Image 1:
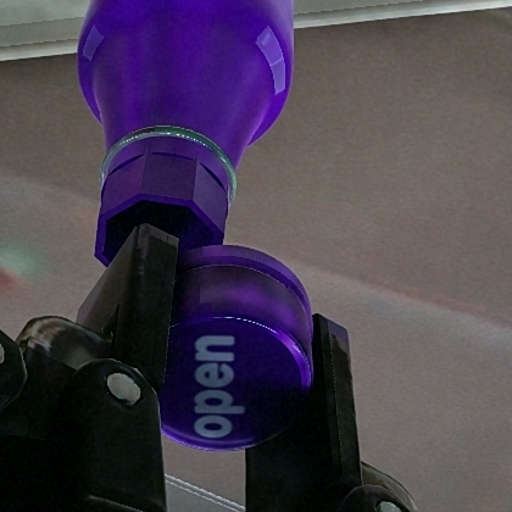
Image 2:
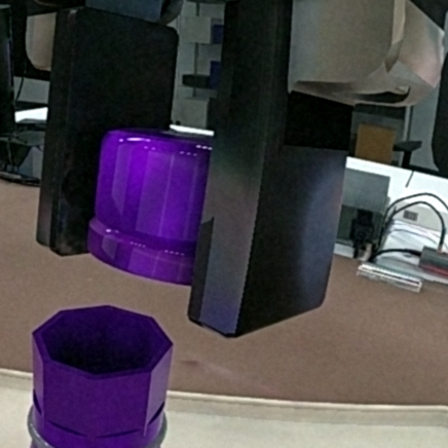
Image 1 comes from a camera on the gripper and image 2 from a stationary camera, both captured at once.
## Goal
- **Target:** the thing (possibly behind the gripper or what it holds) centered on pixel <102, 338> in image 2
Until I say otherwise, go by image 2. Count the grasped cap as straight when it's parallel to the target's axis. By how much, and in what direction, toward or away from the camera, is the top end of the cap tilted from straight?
8° away from the camera

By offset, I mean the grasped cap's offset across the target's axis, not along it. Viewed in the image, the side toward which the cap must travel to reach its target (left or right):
Left

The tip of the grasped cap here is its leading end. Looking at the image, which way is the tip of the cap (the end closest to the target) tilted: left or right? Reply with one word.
left

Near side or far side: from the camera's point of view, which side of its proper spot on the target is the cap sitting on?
Near side

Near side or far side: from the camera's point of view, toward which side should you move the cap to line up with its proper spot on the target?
Far side
